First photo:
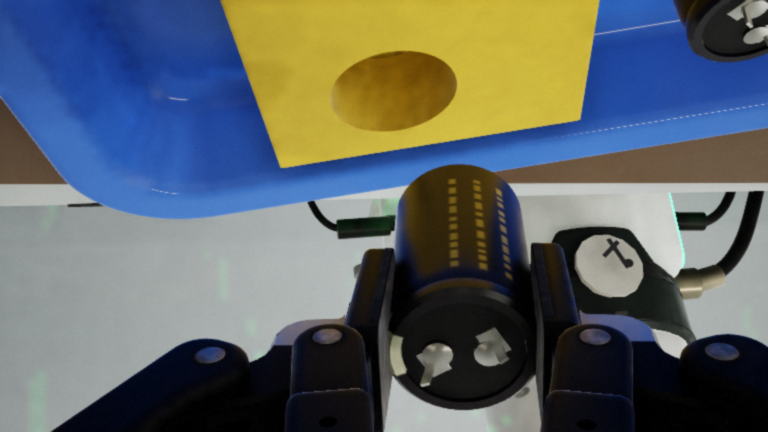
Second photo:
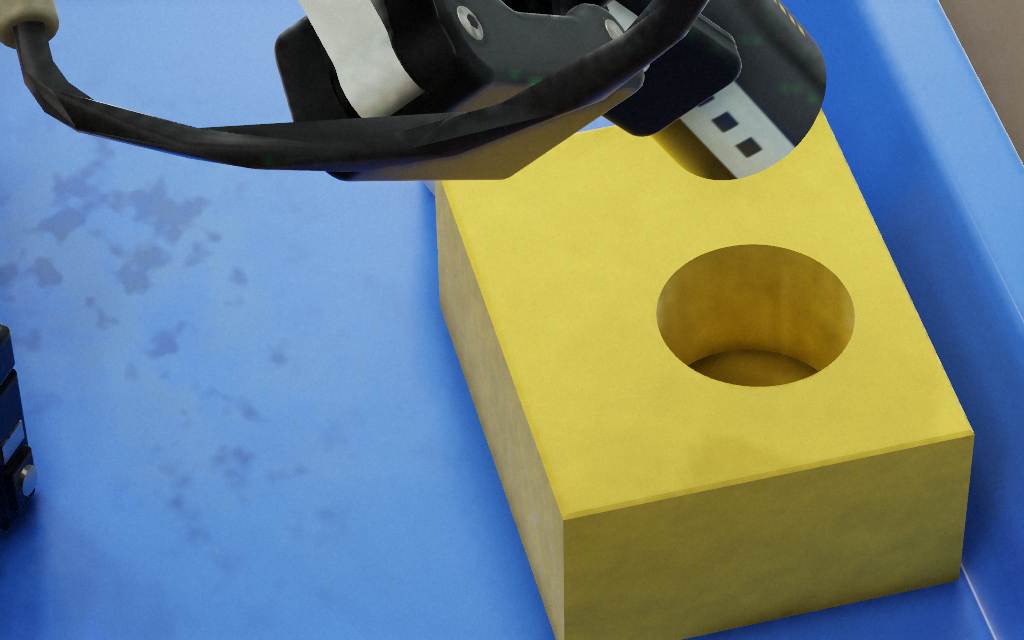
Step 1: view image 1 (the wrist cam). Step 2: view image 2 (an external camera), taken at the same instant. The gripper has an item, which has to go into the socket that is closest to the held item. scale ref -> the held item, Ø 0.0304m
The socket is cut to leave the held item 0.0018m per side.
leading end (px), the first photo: (458, 218)
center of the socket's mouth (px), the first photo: (393, 93)
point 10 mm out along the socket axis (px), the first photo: (398, 124)
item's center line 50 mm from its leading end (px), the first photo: (463, 348)
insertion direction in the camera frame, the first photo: [-0.13, -0.86, 0.50]
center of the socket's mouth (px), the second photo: (755, 314)
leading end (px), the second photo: (744, 100)
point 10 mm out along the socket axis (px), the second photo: (757, 273)
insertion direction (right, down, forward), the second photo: [0.02, 0.69, 0.72]
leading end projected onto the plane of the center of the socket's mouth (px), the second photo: (738, 272)
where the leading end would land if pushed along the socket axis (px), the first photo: (432, 87)
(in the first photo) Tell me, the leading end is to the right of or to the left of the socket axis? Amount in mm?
right, 10 mm
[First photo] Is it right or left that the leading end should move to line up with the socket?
left
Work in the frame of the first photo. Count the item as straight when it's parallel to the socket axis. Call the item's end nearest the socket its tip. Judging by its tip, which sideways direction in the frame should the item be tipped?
Left
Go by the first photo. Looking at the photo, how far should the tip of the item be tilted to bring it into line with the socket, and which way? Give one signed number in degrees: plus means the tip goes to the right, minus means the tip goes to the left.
-5°
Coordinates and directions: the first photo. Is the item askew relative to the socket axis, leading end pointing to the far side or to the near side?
far side
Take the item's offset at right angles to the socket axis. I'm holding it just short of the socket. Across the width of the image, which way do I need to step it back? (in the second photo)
To the right.
